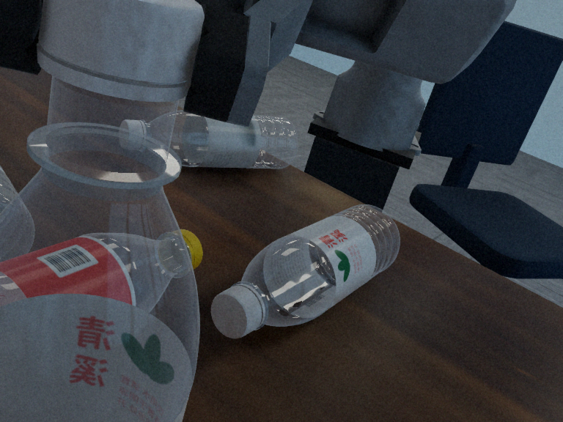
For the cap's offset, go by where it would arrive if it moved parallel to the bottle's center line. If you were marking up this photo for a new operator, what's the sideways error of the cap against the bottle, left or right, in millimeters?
Left, 0.7 mm
